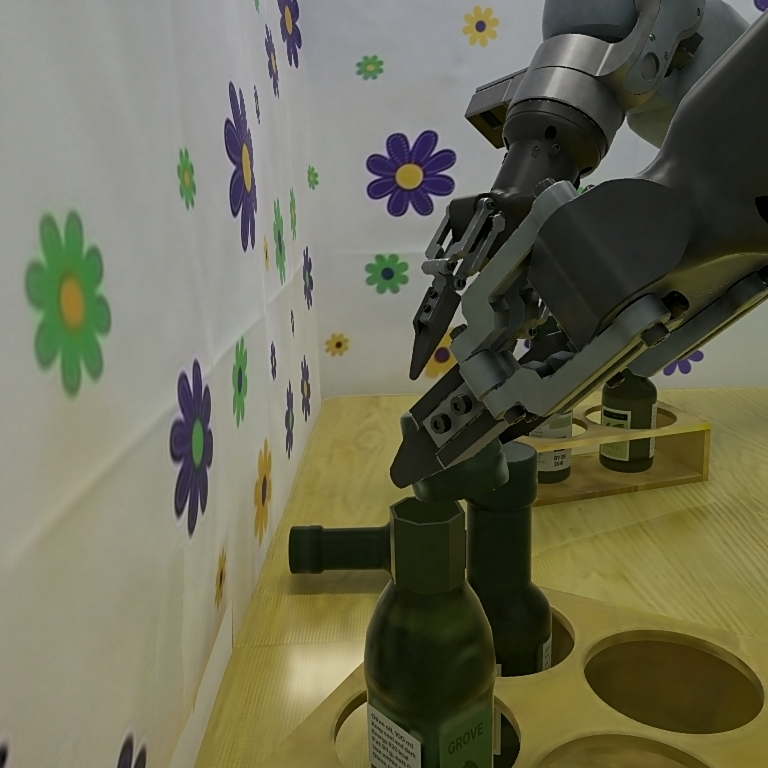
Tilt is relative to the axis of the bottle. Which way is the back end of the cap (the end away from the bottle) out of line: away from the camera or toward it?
Away from the camera

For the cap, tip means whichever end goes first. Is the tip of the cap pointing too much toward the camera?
Yes

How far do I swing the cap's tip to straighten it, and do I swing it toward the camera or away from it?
10°, away from the camera

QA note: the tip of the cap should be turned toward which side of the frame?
Left

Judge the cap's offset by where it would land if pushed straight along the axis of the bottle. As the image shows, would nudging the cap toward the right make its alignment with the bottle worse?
Yes

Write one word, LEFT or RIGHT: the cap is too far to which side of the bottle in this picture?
RIGHT

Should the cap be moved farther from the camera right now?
Yes

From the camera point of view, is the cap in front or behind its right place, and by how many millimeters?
In front, 9.4 mm

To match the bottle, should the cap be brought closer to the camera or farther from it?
Farther
